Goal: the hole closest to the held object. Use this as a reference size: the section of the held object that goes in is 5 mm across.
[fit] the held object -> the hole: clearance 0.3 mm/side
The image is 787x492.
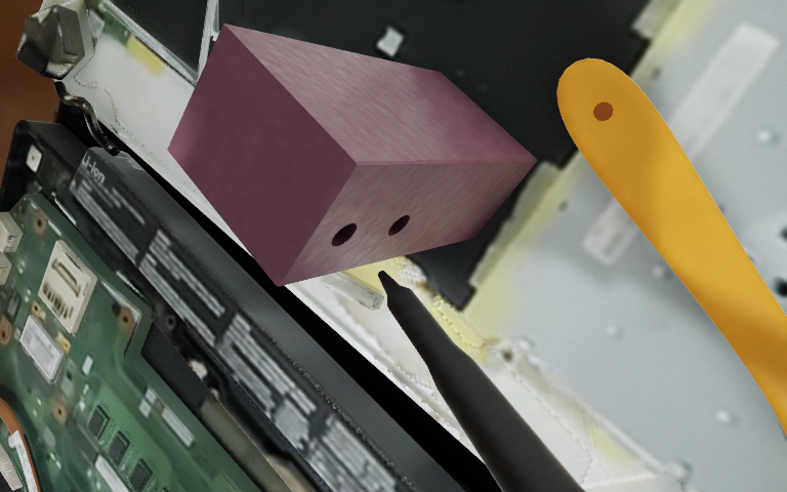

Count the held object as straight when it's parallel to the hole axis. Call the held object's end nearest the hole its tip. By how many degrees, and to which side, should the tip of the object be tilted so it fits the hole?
4° to the left
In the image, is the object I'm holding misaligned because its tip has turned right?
Yes
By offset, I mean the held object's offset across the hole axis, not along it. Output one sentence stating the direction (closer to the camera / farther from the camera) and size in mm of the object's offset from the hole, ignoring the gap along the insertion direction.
The object is 2.6 mm closer to the camera.
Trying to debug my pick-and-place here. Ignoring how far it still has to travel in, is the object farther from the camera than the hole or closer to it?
Closer
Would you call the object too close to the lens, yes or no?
Yes
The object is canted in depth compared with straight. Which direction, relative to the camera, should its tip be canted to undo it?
Toward the camera
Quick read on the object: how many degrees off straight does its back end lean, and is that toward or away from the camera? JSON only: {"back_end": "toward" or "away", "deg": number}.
{"back_end": "toward", "deg": 25}
